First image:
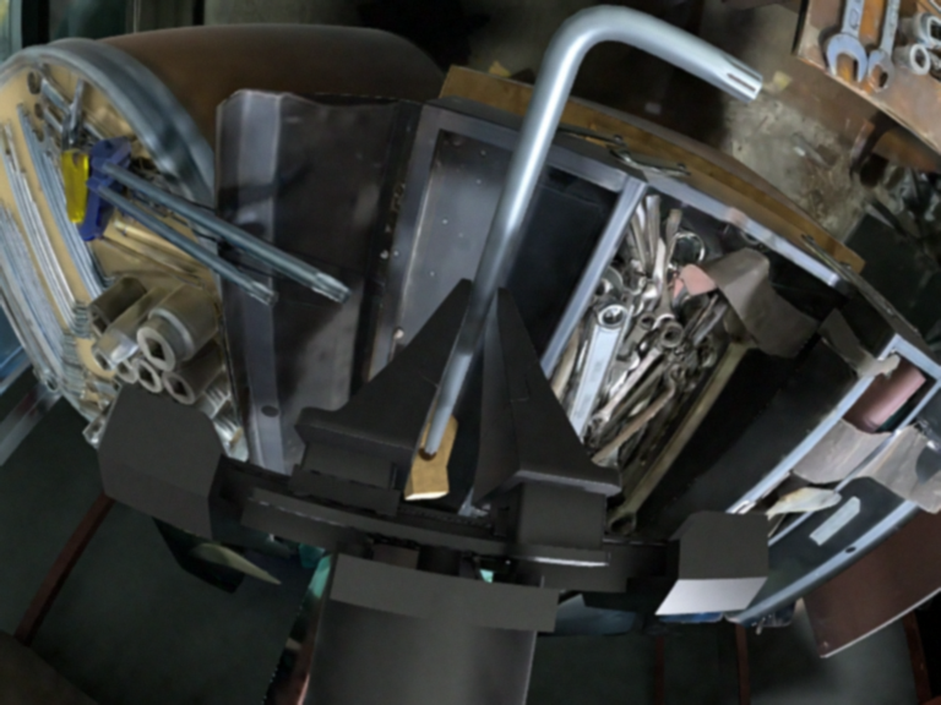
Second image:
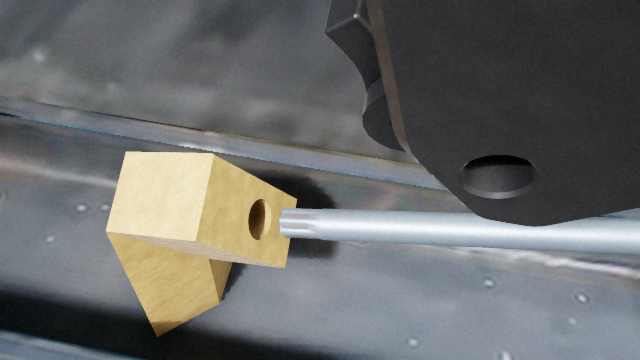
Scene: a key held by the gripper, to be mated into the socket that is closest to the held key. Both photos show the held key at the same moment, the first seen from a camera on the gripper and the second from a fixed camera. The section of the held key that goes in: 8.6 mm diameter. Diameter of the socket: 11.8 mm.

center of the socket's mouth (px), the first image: (427, 451)
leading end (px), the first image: (430, 448)
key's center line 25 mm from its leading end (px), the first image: (436, 431)
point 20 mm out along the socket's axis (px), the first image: (435, 444)
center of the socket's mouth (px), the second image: (260, 219)
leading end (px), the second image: (282, 222)
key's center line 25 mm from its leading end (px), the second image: (371, 226)
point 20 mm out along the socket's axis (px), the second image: (322, 224)
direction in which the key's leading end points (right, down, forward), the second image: [-0.96, -0.02, 0.27]
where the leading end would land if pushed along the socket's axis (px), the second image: (260, 220)
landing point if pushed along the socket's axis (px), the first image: (427, 450)
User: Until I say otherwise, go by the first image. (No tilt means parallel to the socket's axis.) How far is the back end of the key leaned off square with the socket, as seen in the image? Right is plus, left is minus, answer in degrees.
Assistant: -6°
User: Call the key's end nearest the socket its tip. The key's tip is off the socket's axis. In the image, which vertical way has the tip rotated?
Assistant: Down
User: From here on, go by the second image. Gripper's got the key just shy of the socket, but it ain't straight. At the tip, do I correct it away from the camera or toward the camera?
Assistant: Away
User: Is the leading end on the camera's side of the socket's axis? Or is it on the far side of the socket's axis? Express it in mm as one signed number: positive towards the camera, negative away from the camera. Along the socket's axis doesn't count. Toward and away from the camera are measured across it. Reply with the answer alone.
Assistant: -0.5
